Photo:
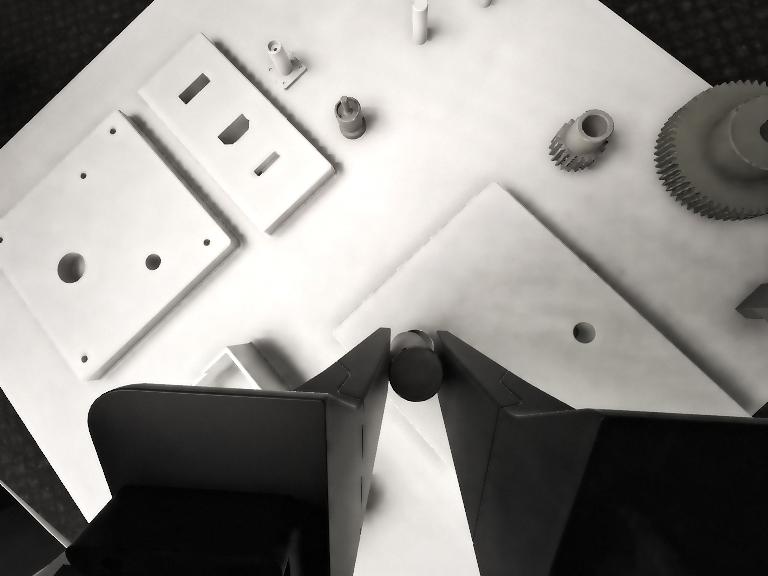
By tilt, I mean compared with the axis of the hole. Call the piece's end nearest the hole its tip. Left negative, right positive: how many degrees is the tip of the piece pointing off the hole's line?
-4°

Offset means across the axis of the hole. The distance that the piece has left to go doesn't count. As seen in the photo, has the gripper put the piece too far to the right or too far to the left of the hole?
It has put it too far to the left.

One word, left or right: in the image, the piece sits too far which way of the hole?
left

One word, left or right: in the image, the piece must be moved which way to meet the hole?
right

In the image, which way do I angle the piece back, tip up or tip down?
Tip down
